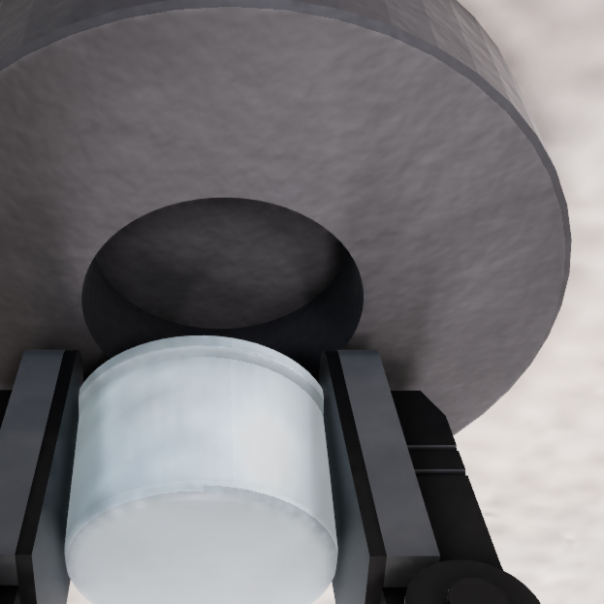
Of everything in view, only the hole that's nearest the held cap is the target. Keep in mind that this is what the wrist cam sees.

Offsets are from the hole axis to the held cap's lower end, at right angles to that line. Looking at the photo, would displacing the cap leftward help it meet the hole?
No

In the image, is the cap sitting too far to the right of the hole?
No

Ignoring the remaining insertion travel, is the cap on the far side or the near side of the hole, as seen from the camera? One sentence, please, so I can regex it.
It is on the far side.
